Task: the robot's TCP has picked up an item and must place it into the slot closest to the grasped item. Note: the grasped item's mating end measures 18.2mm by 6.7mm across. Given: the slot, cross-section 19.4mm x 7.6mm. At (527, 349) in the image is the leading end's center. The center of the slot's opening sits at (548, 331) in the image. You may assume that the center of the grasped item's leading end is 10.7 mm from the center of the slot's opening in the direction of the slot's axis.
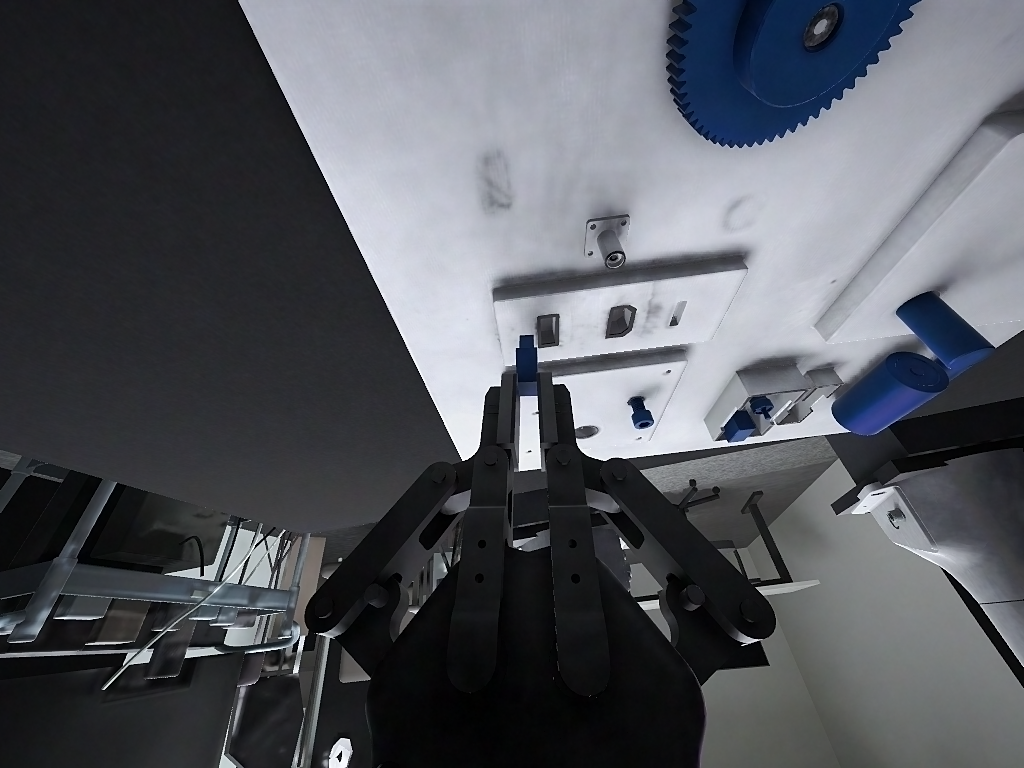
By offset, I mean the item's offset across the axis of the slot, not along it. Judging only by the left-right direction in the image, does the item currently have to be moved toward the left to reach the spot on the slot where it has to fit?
No
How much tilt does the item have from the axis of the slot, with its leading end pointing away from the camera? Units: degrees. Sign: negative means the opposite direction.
7.3
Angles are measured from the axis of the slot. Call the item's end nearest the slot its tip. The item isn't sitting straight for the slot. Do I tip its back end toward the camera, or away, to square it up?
Away
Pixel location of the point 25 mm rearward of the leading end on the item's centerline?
(527, 387)
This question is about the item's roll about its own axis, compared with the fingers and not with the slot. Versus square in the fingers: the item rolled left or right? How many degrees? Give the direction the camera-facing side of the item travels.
0.0°
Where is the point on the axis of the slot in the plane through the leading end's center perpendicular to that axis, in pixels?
(551, 347)
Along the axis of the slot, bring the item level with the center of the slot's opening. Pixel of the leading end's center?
(525, 333)
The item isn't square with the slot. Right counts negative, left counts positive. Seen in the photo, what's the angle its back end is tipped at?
5.3°
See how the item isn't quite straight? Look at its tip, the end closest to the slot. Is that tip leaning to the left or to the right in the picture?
Right
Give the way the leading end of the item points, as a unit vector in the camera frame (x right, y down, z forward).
[0.03, -0.75, 0.66]
